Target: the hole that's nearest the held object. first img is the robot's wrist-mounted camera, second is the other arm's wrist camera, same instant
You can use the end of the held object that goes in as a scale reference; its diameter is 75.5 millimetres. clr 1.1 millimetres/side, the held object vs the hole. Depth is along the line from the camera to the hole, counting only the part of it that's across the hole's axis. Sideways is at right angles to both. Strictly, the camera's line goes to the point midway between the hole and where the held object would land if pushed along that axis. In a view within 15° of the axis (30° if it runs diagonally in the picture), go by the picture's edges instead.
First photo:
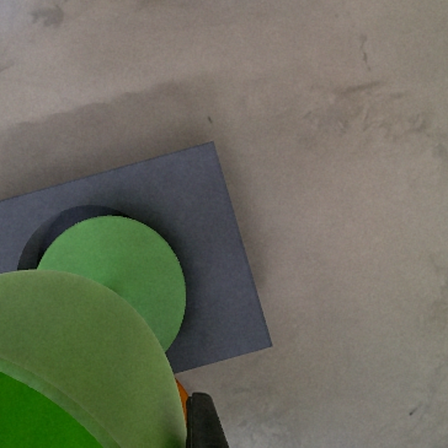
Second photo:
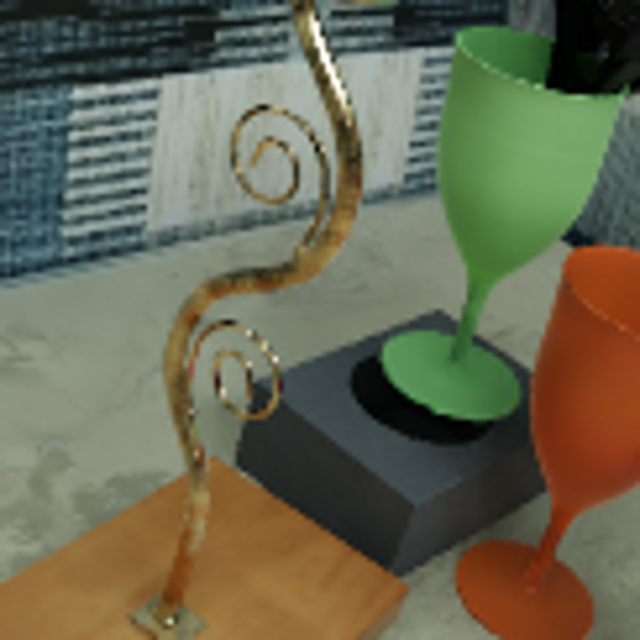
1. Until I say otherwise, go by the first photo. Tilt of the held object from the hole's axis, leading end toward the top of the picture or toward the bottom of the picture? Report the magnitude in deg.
Down, 1°

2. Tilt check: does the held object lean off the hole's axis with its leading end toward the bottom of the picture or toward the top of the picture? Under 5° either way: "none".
none

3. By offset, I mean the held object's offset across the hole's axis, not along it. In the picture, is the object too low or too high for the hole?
It's too low in the picture.

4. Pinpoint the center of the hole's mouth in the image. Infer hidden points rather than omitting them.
x=89, y=281

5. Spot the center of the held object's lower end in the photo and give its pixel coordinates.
x=109, y=294

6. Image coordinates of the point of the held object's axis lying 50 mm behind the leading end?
x=86, y=333

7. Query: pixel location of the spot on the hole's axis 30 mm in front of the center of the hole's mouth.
x=74, y=299

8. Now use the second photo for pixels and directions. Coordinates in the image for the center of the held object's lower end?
x=450, y=376

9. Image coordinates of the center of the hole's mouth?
x=421, y=397

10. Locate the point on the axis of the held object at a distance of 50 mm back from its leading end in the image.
x=479, y=288

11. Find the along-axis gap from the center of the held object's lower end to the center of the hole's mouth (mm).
13 mm

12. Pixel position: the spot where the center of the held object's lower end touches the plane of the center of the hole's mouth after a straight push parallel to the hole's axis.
x=443, y=397

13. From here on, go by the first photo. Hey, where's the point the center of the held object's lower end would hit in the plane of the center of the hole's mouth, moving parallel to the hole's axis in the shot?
x=113, y=286

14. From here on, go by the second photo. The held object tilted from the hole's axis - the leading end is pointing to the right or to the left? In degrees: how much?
0°
